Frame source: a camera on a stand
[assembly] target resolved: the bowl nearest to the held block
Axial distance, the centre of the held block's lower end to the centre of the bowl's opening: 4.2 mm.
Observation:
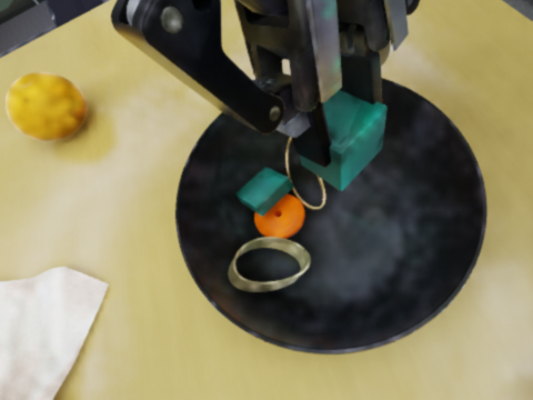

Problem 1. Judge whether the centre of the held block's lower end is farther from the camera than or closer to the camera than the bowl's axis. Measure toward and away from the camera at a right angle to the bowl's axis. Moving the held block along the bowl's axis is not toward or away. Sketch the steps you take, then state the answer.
Leading end at (340, 157), bowl at (311, 186)
Gap along the axis ≈ 4.2 mm
Pushed straight in, it lands at (340, 160)
Its miss has a component of 24.0 px farther from the camera
Scale that way ≈ 1.55 px/mm
Offset = 24.0 / 1.55 = 15.5 mm
=> Farther
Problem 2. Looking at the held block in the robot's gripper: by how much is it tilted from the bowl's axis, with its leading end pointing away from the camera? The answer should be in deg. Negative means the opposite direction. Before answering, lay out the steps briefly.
If it were straight, the held block would be seen about 29° from end-on
It's seen about 37° from end-on
Its top leans 37 - 29 = 8° farther from the camera, so its leading end points closer to the camera
=> -8
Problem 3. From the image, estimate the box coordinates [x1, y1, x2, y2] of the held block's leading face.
[299, 125, 384, 192]
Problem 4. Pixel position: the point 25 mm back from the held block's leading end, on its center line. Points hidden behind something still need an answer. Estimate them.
(338, 127)
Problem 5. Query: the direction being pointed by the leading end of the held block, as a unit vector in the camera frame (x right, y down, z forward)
[0.27, 0.53, 0.81]
